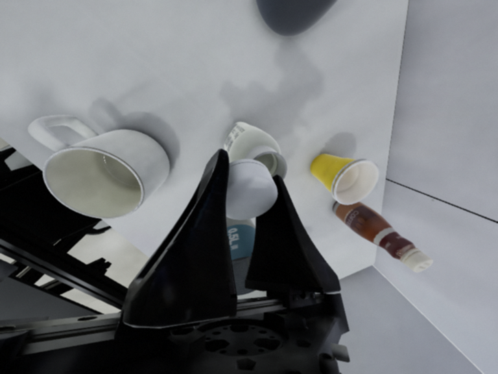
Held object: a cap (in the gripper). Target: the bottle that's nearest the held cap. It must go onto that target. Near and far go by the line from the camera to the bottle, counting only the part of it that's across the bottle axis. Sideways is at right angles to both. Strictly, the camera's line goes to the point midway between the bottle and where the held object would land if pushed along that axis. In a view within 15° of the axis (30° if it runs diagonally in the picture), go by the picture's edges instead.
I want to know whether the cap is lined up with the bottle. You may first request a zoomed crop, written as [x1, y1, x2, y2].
[160, 80, 310, 230]
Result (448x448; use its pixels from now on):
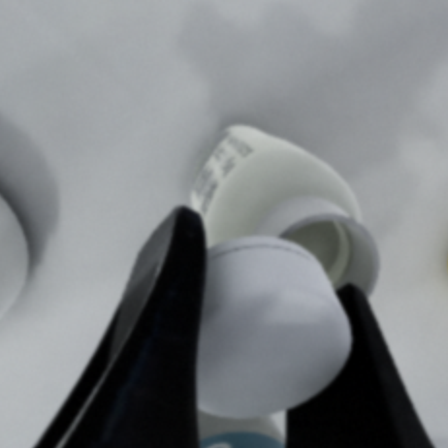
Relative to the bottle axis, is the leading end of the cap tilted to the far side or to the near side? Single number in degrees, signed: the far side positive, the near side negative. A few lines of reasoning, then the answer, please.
Leading end at (248, 309)
10 mm back along its center line: (257, 338)
If it were straight, that would be at (256, 329)
The difference has a component of 9.2 px to the far side
At about 4.03 px/mm, that's 9.2 / 4.03 = 2.3 mm
Its tail end leans asin(2.3 / 10) = 13° that way, so its leading end points to the near side
Answer: -13
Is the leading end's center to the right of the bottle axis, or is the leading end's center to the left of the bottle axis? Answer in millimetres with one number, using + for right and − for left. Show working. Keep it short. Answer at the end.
Leading end at (248, 309), bottle at (321, 275)
Gap along the axis ≈ 14.5 mm
Pushed straight on, it lands at (239, 285)
Its miss has a component of 75.2 px left
Scale that way ≈ 3.77 px/mm
Offset = 75.2 / 3.77 = 19.9 mm
Answer: -19.9
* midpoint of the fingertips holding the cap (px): (259, 275)
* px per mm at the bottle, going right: 3.7
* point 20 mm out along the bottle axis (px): (348, 306)
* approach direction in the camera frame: [-0.20, -0.45, 0.87]
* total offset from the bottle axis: 22.4 mm
